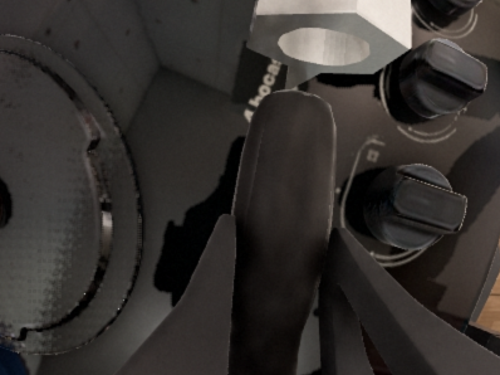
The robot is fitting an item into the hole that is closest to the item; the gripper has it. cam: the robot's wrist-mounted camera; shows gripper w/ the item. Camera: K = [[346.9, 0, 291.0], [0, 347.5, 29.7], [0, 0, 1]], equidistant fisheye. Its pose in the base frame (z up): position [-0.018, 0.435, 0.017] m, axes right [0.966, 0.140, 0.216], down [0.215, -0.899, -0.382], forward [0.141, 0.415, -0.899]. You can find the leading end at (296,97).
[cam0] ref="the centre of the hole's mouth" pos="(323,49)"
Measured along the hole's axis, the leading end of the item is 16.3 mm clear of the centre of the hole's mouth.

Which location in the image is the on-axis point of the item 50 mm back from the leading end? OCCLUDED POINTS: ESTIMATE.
(274,271)
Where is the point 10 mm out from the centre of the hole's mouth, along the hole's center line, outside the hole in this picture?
(320,79)
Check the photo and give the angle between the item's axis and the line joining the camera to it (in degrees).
71°
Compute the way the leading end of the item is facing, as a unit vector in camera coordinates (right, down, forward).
[0.12, -0.85, 0.51]
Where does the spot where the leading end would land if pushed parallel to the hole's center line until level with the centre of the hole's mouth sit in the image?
(303,46)
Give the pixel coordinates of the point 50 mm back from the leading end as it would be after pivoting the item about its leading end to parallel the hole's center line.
(271,267)
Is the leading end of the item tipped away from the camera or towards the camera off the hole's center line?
Away
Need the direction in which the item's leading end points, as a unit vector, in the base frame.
[0.00, 0.99, -0.10]
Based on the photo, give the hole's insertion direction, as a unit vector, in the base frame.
[0.00, 1.00, 0.00]
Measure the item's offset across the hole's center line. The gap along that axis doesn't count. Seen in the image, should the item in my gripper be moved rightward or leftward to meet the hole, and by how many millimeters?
Rightward, 6.3 mm
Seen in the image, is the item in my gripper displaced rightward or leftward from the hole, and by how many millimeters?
Leftward, 6.3 mm
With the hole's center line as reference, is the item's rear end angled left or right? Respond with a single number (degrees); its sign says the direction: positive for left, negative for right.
-1
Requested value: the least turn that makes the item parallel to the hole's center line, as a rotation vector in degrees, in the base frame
[6, 0, 0]
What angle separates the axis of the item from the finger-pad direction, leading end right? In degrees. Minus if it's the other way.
0
